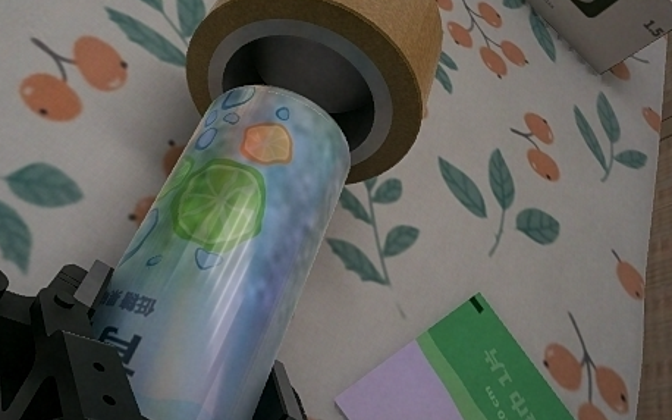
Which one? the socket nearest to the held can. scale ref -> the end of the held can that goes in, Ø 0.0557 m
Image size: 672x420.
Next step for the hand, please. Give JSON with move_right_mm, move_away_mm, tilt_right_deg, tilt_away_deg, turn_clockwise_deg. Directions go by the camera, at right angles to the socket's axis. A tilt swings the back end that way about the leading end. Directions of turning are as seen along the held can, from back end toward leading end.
{"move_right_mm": -0.2, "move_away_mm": -9.2, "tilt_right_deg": 0, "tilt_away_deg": -6, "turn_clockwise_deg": 0}
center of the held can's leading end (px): (281, 133)
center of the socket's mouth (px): (294, 103)
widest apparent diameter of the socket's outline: 159 px
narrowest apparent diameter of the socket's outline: 117 px
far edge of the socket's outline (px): (272, 150)
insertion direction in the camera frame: [0.39, -0.75, 0.54]
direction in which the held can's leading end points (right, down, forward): [0.41, -0.80, 0.44]
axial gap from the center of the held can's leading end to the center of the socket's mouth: 7.5 mm
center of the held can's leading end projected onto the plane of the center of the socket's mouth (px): (287, 120)
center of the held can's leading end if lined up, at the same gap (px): (288, 117)
